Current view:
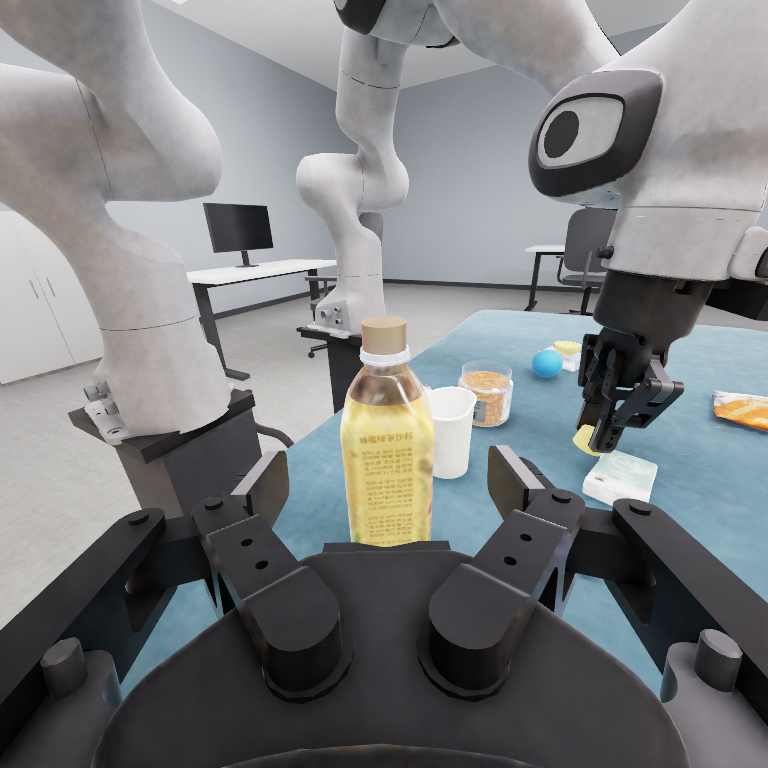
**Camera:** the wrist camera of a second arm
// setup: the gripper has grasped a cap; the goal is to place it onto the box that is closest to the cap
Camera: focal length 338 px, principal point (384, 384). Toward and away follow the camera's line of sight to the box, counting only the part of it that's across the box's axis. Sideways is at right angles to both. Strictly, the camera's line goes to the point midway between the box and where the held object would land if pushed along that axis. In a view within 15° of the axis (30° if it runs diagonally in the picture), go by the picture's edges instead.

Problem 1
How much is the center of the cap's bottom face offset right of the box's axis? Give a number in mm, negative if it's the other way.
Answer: -37
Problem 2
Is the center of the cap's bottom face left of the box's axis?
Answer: Yes
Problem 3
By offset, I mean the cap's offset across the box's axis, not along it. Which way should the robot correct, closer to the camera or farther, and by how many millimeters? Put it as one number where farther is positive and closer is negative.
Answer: -12 mm
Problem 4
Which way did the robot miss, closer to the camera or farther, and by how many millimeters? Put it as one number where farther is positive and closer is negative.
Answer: +12 mm
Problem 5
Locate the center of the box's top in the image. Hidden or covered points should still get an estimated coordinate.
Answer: (623, 470)
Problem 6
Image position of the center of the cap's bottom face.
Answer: (586, 446)
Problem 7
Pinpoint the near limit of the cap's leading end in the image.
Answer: (584, 451)
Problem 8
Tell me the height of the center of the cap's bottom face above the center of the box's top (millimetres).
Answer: 8
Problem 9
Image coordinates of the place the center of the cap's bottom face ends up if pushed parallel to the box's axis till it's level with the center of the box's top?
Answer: (584, 452)
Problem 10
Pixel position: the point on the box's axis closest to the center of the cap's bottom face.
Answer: (625, 464)
